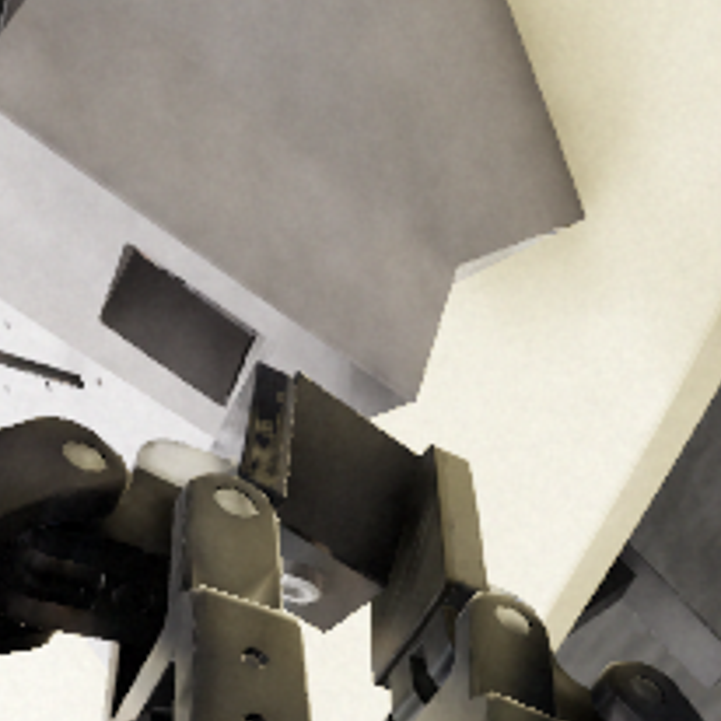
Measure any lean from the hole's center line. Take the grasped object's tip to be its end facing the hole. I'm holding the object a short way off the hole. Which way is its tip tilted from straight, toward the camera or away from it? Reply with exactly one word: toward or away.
away
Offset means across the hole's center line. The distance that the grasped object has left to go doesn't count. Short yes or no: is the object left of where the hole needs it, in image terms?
No
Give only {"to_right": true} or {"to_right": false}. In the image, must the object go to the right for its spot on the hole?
{"to_right": false}
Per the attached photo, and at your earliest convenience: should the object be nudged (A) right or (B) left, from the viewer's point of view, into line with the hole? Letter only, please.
B
